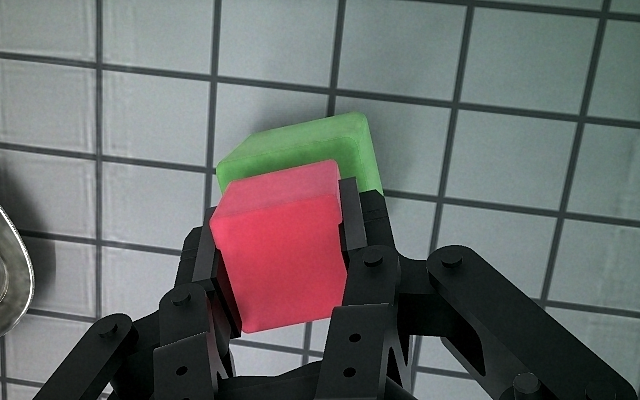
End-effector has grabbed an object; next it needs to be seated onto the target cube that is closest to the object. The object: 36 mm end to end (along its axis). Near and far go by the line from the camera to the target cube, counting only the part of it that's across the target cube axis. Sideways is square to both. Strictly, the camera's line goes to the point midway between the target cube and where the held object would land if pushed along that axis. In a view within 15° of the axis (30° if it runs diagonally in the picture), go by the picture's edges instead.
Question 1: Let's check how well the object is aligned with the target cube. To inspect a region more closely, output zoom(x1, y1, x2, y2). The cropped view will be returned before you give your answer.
zoom(190, 50, 530, 390)
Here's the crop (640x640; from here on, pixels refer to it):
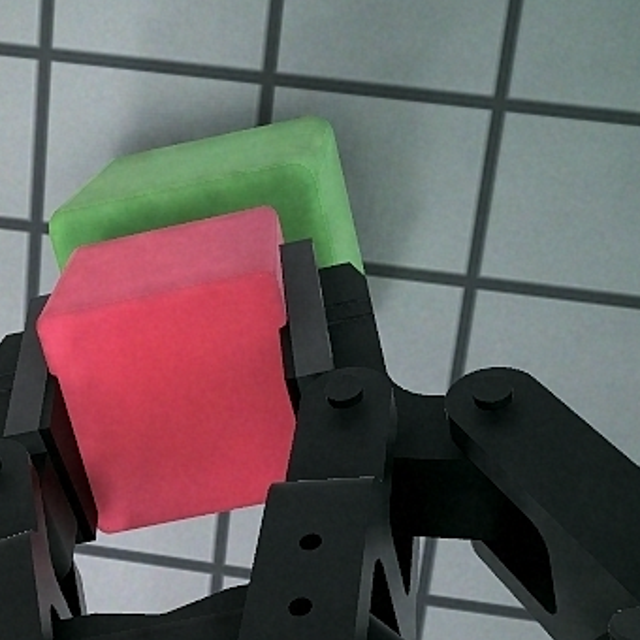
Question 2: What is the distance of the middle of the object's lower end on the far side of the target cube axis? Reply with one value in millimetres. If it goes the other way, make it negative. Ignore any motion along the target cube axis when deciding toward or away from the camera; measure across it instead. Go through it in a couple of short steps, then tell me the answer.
Leading end at [197, 322], target cube at [205, 318]
Gap along the axis ≈ 10.1 mm
Pushed straight on, it lands at [206, 304]
Its miss has a component of 13.0 px toward the camera
Scale that way ≈ 5.26 px/mm
Offset = 13.0 / 5.26 = 2.5 mm
So: -2.5
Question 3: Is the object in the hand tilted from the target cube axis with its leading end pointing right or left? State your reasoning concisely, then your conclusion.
Leading end at [197, 322]
30 mm back along its center line: [185, 392]
If it were straight, that would be at [166, 387]
The difference has a component of 19.7 px right
At about 6.7 px/mm, that's 19.7 / 6.7 = 2.9 mm
Its rear end leans asin(2.9 / 30) = 6° that way, so its leading end points left
So: Left
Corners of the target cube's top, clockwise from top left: [45, 220], [306, 166], [363, 414], [112, 457]
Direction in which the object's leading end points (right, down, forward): [0.03, -0.32, 0.95]
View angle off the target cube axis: 21 degrees
